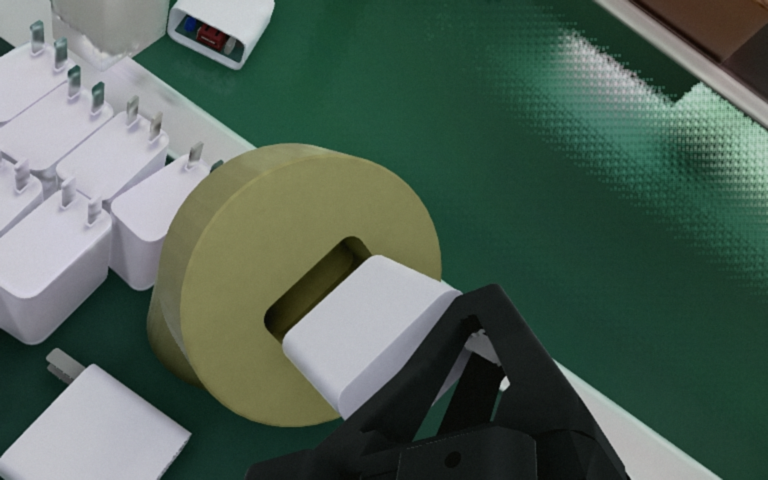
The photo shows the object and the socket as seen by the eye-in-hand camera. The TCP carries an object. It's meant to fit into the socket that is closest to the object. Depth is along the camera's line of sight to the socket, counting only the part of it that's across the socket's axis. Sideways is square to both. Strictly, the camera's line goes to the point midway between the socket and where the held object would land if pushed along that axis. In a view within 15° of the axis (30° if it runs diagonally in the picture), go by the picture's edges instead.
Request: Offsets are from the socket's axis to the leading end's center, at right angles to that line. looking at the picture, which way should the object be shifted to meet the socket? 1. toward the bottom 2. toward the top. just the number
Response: 2
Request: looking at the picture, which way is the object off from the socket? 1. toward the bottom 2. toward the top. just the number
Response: 1
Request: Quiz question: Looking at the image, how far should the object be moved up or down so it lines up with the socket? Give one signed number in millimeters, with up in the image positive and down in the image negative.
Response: +1.9 mm
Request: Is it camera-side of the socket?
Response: Yes.
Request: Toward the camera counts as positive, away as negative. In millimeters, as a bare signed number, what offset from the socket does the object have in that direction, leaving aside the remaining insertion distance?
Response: 3.0
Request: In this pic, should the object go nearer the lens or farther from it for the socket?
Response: Farther
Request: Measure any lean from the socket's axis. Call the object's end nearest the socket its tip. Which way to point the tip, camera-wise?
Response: Toward the camera.
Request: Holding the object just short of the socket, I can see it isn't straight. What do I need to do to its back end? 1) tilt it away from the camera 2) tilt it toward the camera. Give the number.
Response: 1
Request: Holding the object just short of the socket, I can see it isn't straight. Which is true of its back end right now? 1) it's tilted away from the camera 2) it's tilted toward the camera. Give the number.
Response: 2
